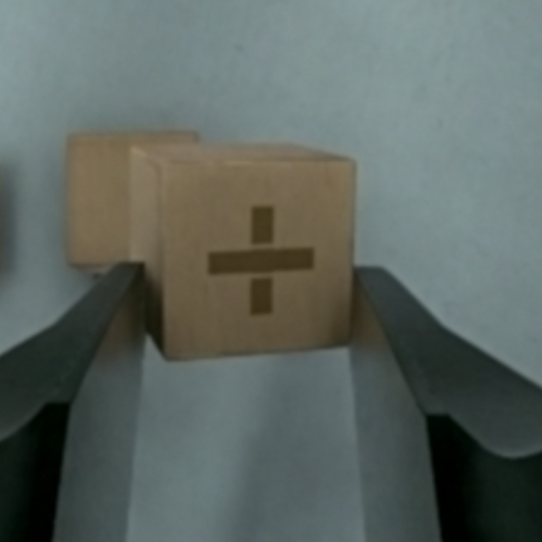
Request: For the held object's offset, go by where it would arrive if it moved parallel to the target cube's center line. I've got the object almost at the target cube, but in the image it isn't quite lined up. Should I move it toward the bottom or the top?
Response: top

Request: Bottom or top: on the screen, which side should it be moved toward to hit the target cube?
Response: top

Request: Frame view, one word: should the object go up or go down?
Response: up

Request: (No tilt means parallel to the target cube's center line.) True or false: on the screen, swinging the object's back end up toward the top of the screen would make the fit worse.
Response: False

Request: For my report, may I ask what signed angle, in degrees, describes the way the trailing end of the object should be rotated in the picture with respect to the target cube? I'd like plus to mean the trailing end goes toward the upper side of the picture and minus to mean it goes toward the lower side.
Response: +15.7°

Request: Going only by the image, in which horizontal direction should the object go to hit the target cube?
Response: Leftward

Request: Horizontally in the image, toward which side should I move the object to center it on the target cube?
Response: The left.

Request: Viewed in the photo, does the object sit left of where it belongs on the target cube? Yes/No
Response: No

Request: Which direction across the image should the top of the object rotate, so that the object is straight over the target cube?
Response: Left

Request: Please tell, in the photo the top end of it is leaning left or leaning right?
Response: right

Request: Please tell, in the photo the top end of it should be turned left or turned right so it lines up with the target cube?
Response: left
